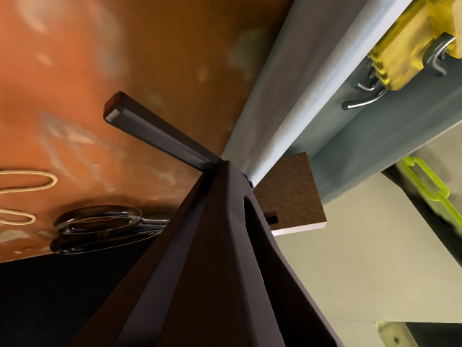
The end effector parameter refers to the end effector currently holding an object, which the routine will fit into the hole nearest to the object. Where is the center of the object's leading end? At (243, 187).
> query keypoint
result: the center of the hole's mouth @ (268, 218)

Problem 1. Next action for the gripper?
Swing the object's tail end 12 deg right, pivoting on its leading end. Turn it 12 deg clockwise, as seen from its tail end. Move the object 1.1 mm right and 4.4 mm down in the image. Then guide it straight in.

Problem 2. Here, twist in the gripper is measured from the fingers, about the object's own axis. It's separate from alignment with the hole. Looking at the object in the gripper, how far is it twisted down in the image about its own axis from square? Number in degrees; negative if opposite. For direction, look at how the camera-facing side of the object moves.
-7
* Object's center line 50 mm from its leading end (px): (165, 143)
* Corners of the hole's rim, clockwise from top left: (259, 213), (275, 210), (278, 223), (262, 225)
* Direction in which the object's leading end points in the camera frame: [0.51, 0.31, 0.80]
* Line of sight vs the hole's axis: 13 deg

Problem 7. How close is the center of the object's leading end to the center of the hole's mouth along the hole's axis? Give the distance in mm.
Unclear from nearly end-on: about 52 to 69 mm. A side view would help.
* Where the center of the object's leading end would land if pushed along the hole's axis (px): (267, 212)
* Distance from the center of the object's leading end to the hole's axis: 4.6 mm
